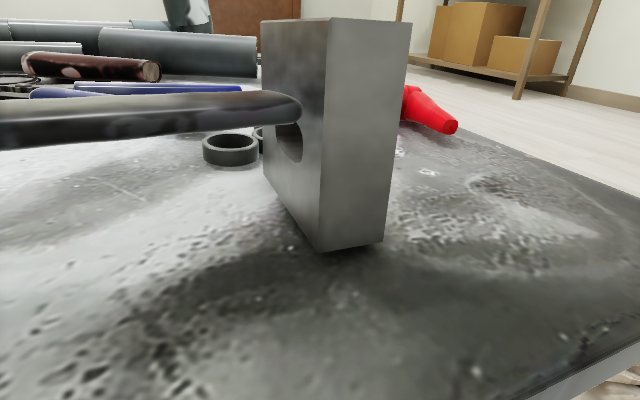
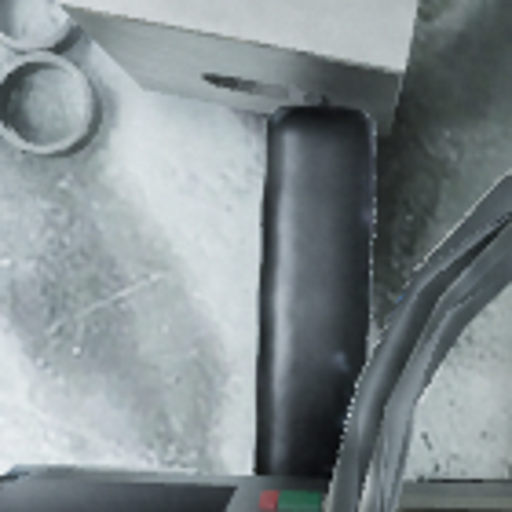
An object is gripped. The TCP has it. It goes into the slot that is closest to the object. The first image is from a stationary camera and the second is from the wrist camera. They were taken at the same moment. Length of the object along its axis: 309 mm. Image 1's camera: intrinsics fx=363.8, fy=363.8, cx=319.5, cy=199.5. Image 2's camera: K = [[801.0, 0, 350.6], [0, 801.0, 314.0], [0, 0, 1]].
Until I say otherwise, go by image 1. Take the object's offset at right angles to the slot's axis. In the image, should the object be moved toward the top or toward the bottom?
Bottom
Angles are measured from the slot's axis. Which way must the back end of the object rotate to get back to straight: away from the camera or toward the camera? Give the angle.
Away from the camera, 9°
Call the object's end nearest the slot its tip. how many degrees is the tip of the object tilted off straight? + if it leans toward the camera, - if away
-9°
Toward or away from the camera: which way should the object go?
Away from the camera
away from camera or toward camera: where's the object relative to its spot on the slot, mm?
toward camera, 14.1 mm
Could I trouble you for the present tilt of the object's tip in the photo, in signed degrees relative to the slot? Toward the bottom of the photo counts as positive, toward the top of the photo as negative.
-2°
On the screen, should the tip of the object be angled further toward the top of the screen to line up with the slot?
No
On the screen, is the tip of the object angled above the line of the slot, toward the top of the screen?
Yes
